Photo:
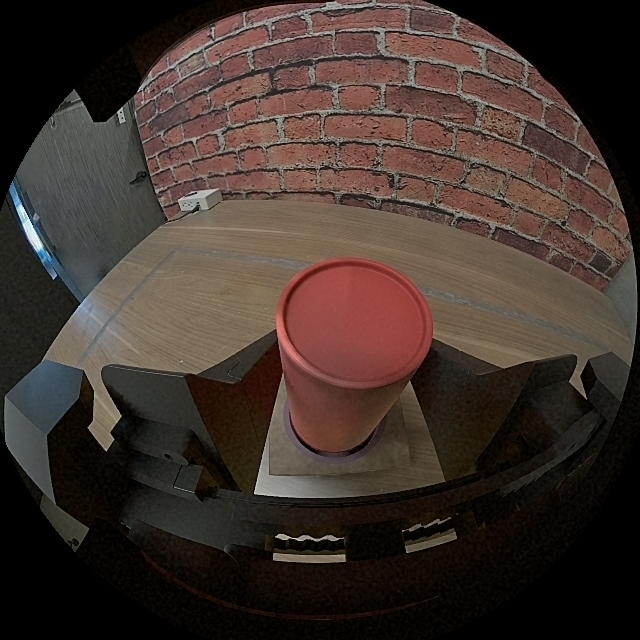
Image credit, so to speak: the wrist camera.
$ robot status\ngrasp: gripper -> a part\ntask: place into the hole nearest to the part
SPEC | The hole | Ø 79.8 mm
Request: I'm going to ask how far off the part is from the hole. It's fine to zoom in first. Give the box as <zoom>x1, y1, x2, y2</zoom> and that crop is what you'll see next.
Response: <zoom>190, 190, 500, 500</zoom>
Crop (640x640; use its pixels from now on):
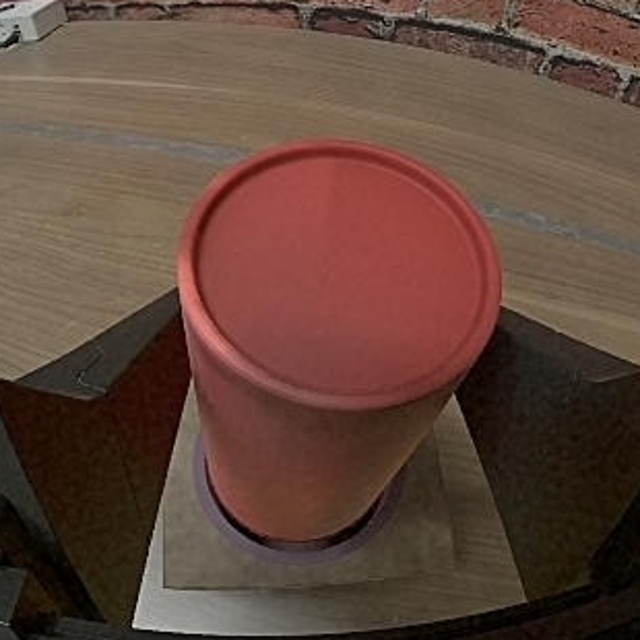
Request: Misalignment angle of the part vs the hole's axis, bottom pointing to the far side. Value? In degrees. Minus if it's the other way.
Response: 4
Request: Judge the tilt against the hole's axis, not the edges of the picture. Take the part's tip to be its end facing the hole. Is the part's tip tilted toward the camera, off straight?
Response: No.
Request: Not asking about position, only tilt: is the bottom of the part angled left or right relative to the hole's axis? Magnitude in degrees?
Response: Left, 3°
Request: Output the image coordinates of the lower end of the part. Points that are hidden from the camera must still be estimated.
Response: [298, 453]
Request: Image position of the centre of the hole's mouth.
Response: [299, 459]
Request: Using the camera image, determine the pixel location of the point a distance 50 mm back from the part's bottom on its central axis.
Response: [306, 418]
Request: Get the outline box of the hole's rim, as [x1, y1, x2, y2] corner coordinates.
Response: [205, 375, 393, 552]
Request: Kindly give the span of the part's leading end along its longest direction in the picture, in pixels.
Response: 181 px
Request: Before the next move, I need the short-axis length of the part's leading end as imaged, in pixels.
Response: 172 px
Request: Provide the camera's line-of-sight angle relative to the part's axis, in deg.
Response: 13°
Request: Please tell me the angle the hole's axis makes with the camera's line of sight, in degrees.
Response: 16°
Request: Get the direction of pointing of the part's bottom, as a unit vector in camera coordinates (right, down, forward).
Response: [0.00, 0.57, 0.82]
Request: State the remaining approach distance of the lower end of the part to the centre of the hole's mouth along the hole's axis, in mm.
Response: Hard to tell at this size: probably 1 to 23 mm. A closer look would settle it.
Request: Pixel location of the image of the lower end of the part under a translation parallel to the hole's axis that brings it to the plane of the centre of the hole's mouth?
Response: [298, 458]
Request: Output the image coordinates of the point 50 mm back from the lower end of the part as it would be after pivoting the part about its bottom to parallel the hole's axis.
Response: [299, 407]
